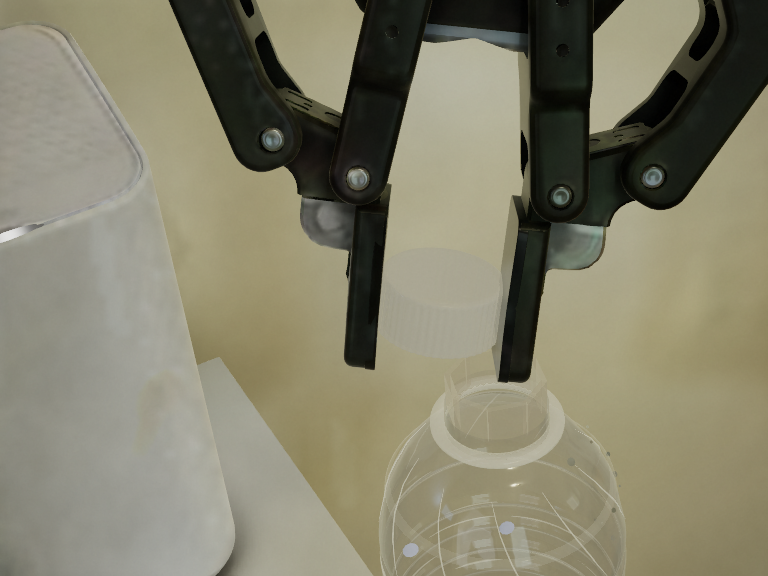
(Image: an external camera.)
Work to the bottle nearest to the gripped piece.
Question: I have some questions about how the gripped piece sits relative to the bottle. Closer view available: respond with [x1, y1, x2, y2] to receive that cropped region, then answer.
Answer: [290, 120, 690, 520]
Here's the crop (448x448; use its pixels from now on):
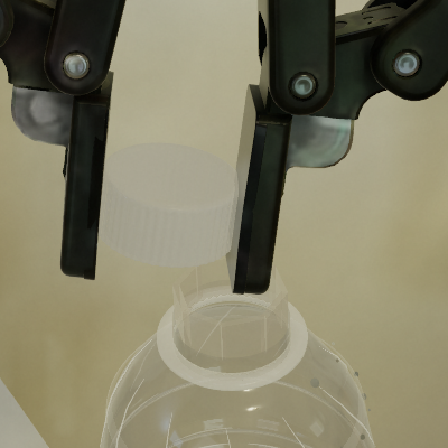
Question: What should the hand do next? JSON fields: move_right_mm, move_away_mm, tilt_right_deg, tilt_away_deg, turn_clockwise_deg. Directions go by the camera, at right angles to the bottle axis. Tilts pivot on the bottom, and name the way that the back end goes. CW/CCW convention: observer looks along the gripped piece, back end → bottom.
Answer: {"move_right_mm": 12.7, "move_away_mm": -6.2, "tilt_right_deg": -10, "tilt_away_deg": -7, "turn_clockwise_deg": 0}
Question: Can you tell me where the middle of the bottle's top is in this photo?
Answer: [229, 288]
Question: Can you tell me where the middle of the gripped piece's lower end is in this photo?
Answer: [164, 230]
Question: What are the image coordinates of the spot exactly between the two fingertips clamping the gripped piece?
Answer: [163, 267]
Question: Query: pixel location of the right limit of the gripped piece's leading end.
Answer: [234, 237]
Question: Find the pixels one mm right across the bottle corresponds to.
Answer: 4.9
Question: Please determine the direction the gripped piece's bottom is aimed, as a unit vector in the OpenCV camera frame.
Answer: [-0.09, 0.87, 0.48]
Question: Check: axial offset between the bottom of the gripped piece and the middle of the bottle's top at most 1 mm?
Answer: No
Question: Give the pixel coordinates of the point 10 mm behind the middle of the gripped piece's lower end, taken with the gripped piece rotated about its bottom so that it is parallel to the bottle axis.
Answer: [161, 190]
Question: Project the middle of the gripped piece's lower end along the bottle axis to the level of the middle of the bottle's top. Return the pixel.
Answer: [167, 272]
